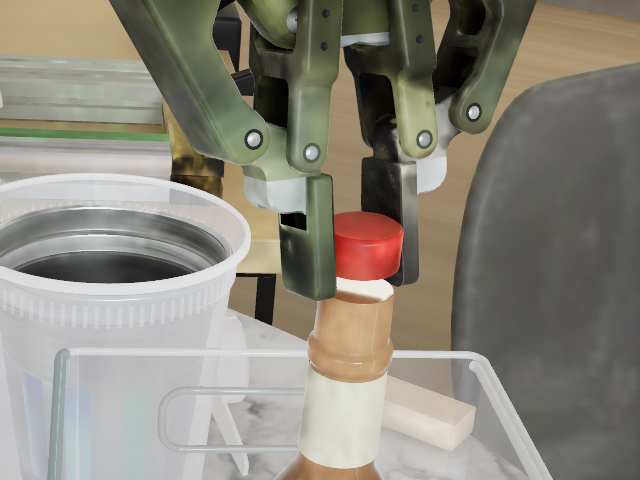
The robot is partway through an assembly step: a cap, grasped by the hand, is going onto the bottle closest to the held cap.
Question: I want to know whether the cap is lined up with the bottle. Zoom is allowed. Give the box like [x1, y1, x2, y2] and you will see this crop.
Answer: [300, 170, 430, 300]
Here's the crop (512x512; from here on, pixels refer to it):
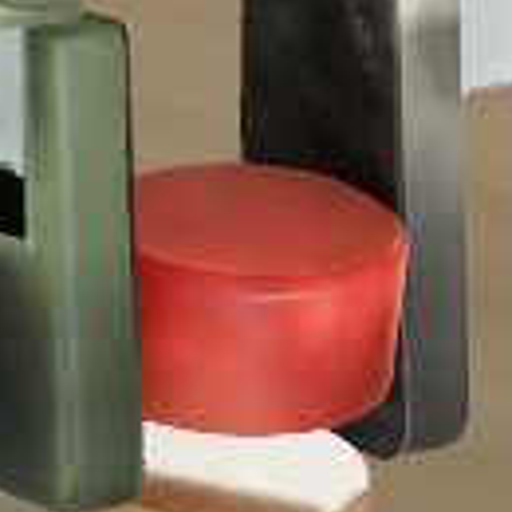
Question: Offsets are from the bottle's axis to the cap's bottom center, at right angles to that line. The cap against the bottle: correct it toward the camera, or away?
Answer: toward the camera
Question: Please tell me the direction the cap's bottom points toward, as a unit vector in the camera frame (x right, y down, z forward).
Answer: [-0.04, 0.92, 0.38]
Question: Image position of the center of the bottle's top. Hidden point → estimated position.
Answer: (224, 462)
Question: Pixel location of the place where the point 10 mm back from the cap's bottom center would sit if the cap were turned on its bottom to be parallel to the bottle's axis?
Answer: (245, 248)
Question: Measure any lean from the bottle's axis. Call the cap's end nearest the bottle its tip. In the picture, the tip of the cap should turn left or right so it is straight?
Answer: left
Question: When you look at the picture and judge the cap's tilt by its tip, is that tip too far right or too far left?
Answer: The tip is too far right.
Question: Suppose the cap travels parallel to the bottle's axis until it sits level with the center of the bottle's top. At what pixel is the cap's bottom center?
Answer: (223, 446)
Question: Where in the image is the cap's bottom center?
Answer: (232, 369)
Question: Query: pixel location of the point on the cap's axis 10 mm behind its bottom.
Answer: (238, 247)
